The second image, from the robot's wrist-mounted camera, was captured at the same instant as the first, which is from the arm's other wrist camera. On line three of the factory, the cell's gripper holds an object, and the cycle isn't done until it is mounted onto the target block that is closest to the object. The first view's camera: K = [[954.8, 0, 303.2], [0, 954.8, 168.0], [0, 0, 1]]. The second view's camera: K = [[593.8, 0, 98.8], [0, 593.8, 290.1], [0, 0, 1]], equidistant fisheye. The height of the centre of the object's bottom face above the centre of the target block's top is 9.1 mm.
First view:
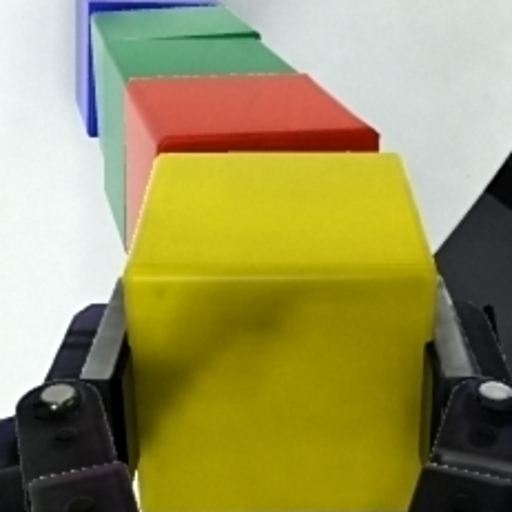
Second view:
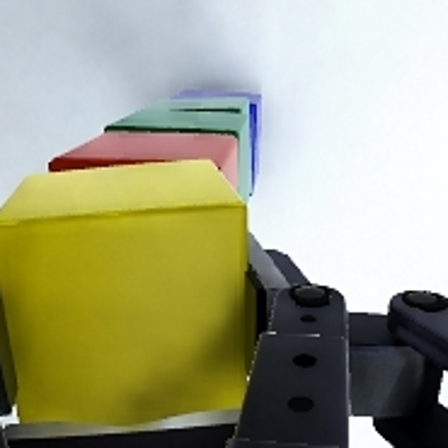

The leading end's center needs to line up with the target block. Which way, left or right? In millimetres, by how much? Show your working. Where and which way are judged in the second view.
Leading end at (125, 254), target block at (132, 243)
Gap along the axis ≈ 9.1 mm
Pushed straight on, it lands at (134, 243)
Its miss has a component of 2.1 px right
Scale that way ≈ 3.38 px/mm
Offset = 2.1 / 3.38 = 0.6 mm
Answer: 0.6 mm left
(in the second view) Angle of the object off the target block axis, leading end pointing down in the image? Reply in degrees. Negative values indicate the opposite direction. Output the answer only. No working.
3
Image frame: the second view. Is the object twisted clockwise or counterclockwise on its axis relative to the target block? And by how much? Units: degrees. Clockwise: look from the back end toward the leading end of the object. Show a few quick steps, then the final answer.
Across its leading end, its midline runs from (34, 262) to (216, 247)
Matched to the target block, that would run from (34, 257) to (216, 252)
So it's rolled about 3° counterclockwise
Answer: 3 deg counterclockwise
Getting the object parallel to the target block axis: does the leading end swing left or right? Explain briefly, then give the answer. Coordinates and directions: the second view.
Leading end at (125, 254)
50 mm back along its center line: (129, 337)
If it were straight, that would be at (55, 342)
The difference has a component of 70.6 px right
At about 4.84 px/mm, that's 70.6 / 4.84 = 14.6 mm
Its back end leans asin(14.6 / 50) = 17° that way, so its leading end points left
Answer: right
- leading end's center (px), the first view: (280, 260)
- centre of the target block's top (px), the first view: (270, 241)
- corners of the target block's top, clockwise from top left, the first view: (158, 142), (384, 131), (367, 327), (158, 352)
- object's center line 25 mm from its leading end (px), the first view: (278, 321)
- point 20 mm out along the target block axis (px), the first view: (298, 281)
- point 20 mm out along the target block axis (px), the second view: (111, 270)
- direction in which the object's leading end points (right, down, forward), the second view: [0.03, -0.38, 0.92]
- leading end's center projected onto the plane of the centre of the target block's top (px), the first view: (268, 242)
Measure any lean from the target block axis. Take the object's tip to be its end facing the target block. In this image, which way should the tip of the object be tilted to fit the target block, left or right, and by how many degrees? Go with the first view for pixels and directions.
Left, 17 degrees
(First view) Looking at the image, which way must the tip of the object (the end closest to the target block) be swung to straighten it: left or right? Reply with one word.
left
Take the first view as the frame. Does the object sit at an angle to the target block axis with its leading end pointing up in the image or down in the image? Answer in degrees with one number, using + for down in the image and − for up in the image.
-1
